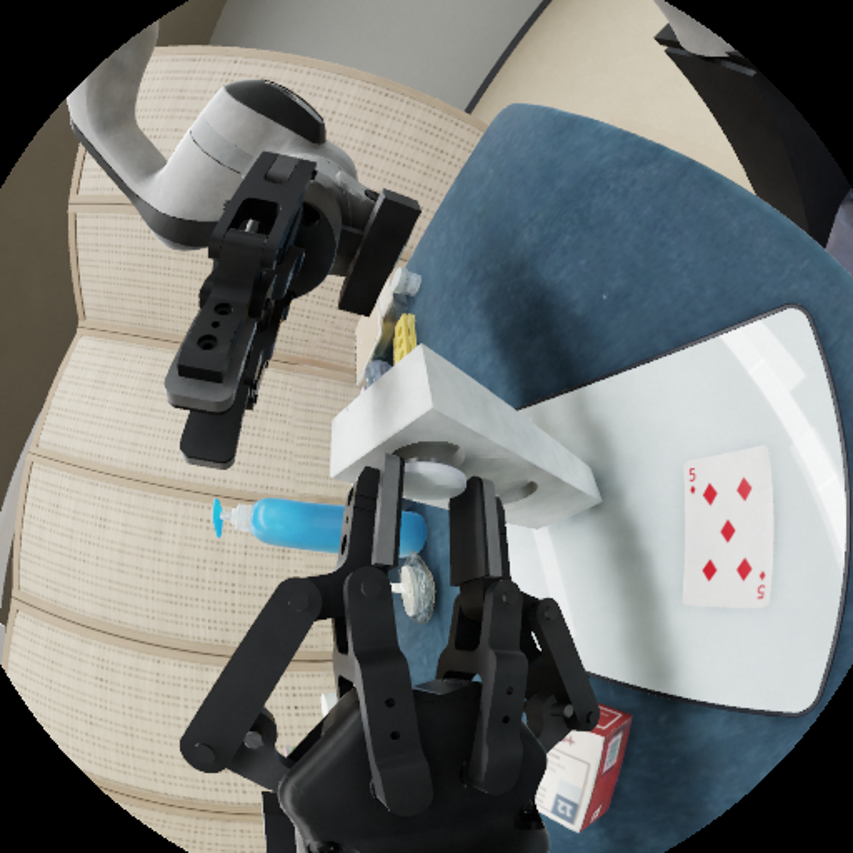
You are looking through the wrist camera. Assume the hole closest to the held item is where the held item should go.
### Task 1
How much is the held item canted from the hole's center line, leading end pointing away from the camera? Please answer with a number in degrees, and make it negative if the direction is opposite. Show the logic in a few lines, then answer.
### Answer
Leading end at [426, 467]
10 mm back along its center line: [425, 493]
If it were straight, that would be at [430, 492]
The difference has a component of 0.7 px further from the camera
At about 1.08 px/mm, that's 0.7 / 1.08 = 0.6 mm
Its back end leans asin(0.6 / 10) = 3° that way, so its leading end points nearer to the camera
Answer: -3
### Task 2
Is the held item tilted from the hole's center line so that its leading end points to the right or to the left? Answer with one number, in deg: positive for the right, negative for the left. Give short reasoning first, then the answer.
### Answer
Leading end at [426, 467]
10 mm back along its center line: [425, 493]
If it were straight, that would be at [430, 492]
The difference has a component of 5.0 px to the left
At about 2.78 px/mm, that's 5.0 / 2.78 = 1.8 mm
Its back end leans asin(1.8 / 10) = 10° that way, so its leading end points to the right
Answer: 10
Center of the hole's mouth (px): [425, 462]
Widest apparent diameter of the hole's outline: 80 px
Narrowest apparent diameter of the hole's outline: 38 px
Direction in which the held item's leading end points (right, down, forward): [0.05, -0.86, 0.50]
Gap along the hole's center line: 3.3 mm
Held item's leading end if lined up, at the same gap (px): [426, 469]
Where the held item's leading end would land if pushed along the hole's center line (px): [425, 460]
